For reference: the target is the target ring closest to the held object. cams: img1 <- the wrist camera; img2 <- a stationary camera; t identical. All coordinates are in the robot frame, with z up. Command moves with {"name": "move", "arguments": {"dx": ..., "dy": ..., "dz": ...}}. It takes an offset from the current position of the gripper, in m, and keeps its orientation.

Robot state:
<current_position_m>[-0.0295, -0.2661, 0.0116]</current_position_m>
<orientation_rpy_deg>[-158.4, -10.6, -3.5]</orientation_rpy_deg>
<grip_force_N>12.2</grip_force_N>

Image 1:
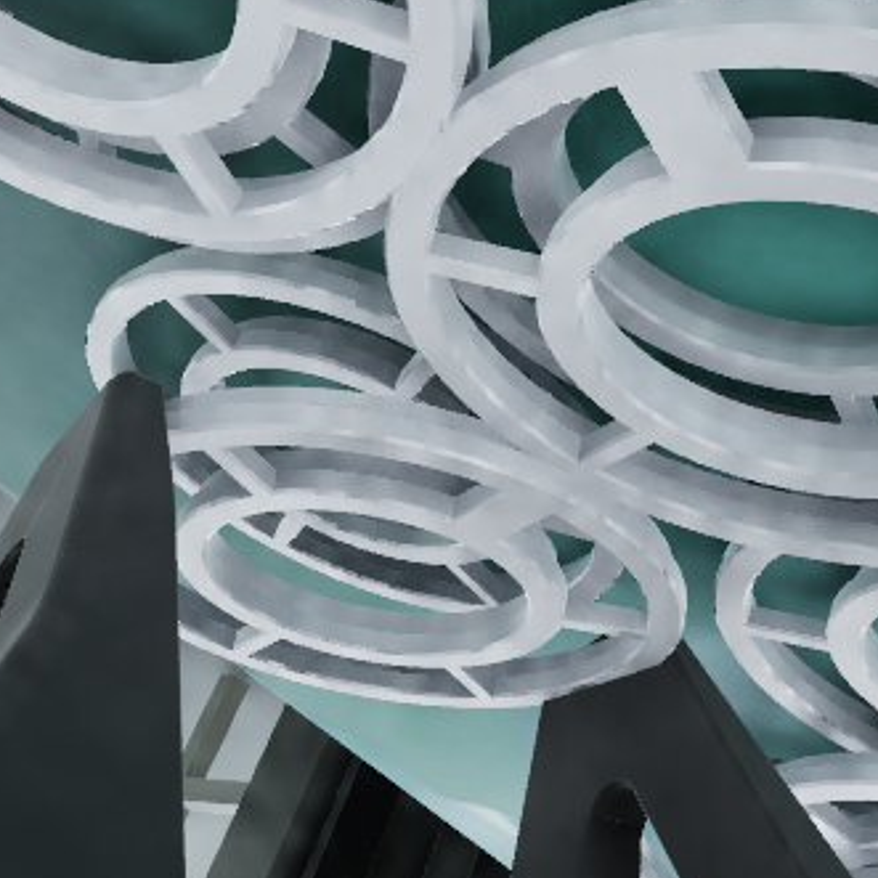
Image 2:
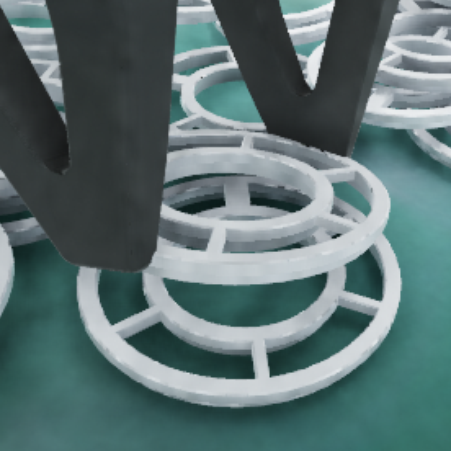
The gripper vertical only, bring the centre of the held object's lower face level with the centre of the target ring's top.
{"name": "move", "arguments": {"dx": 0.0000, "dy": 0.0000, "dz": -0.0075}}
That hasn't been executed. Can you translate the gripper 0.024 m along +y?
{"name": "move", "arguments": {"dx": 0.0000, "dy": 0.0240, "dz": 0.0000}}
